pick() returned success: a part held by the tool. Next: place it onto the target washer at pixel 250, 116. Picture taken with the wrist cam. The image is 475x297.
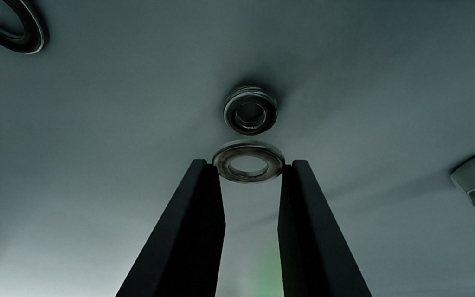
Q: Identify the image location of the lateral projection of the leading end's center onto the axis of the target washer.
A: [250, 163]

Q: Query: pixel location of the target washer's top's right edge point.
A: [277, 115]

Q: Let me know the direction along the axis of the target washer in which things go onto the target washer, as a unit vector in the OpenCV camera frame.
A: [0.05, -0.71, 0.71]

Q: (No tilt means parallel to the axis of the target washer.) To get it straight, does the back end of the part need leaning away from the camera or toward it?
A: Toward the camera

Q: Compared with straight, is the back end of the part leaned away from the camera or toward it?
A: Away from the camera

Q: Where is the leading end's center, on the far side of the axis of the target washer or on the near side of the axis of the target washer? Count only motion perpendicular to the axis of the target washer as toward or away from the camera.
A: Near side

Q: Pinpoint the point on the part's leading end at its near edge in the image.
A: [248, 138]

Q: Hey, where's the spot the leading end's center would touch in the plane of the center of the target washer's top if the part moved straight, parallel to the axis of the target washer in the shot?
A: [248, 114]

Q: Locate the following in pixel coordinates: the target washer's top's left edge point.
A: [222, 116]

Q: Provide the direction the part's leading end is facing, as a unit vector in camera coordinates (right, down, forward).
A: [0.06, -0.79, 0.61]

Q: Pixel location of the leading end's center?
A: [248, 161]

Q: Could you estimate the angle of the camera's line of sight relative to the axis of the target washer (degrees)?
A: 35
